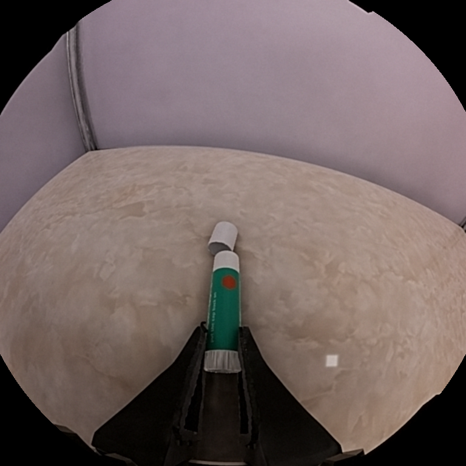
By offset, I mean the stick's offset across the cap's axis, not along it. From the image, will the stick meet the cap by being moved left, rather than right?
Yes
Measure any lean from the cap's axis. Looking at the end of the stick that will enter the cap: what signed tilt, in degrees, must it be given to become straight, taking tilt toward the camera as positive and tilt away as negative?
9°
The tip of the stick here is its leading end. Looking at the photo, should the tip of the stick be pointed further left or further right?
It should be pointed further right.
